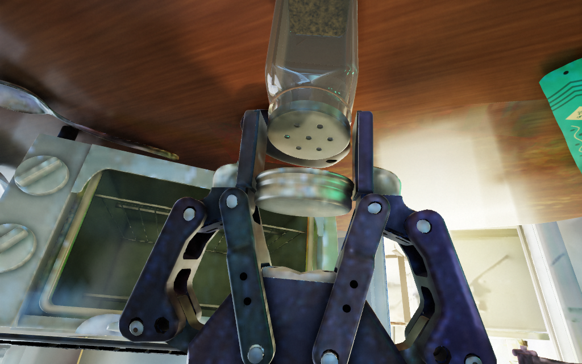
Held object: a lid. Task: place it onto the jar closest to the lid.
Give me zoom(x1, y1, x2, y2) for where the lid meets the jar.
zoom(220, 60, 370, 210)
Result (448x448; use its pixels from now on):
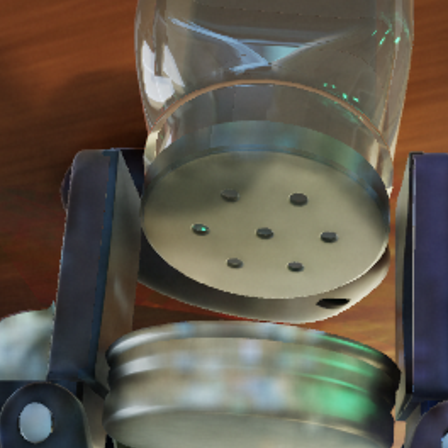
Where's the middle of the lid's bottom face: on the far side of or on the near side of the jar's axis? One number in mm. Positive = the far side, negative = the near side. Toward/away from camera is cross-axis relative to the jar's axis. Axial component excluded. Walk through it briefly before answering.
Leading end at (254, 369), jar at (263, 235)
Gap along the axis ≈ 23.7 mm
Pushed straight on, it lands at (260, 243)
Its miss has a component of 8.4 px to the far side
Scale that way ≈ 3.46 px/mm
Offset = 8.4 / 3.46 = 2.4 mm
Answer: 2.4
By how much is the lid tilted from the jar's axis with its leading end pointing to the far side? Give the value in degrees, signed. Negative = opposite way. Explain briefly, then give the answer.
If it were straight, the lid would be seen about 64° from end-on
It's seen about 74° from end-on
Its rear end leans 74 - 64 = 10° to the far side, so its leading end points to the near side
Answer: -10
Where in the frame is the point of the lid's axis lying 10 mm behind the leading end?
(251, 431)
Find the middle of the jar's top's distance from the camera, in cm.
14.6 cm
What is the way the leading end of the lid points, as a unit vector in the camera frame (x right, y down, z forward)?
[0.06, -0.96, 0.27]
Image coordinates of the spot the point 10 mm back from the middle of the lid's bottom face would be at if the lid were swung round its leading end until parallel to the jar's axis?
(252, 428)
